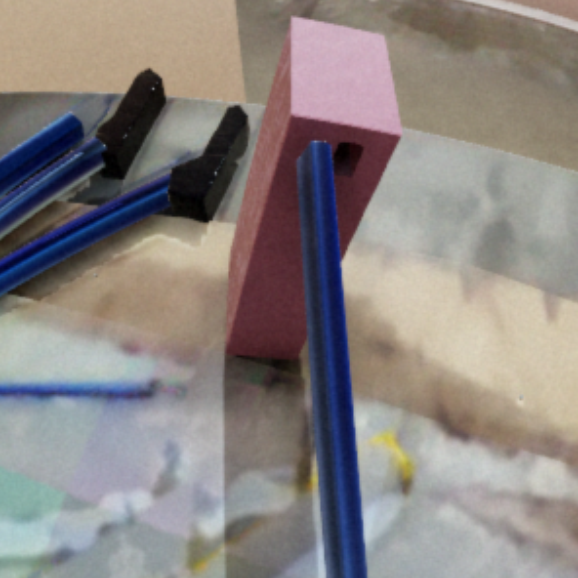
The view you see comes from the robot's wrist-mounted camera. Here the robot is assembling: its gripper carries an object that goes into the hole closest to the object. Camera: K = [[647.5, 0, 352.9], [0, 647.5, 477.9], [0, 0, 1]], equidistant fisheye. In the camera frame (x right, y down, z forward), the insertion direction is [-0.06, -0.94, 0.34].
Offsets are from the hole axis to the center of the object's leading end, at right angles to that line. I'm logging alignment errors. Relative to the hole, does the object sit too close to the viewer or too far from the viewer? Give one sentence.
It sits too close to the viewer.

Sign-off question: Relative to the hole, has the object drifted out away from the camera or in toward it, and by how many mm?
In toward the camera, 6.7 mm

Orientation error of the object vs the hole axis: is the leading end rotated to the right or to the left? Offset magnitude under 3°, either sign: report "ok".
ok

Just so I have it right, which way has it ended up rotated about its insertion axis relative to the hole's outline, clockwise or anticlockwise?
Clockwise

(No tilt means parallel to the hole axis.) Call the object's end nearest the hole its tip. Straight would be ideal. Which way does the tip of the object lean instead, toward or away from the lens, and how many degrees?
Toward the lens, 13.9°

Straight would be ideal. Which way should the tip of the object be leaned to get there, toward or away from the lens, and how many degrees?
Away from the lens, 13.9°

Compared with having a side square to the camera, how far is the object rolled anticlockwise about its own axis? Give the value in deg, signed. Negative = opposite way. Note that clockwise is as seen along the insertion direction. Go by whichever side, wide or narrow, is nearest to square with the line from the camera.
-26.2

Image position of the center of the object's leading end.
[313, 152]

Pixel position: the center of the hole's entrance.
[345, 159]

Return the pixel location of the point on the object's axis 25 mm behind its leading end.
[321, 256]

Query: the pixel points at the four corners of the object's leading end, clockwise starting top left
[312, 139], [332, 143], [314, 165], [295, 161]

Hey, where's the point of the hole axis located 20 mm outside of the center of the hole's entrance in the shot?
[351, 224]

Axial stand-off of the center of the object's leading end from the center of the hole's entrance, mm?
4.5 mm

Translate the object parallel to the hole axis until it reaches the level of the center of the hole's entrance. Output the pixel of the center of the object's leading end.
[313, 138]

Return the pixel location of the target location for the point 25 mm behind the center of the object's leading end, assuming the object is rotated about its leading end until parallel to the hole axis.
[316, 240]
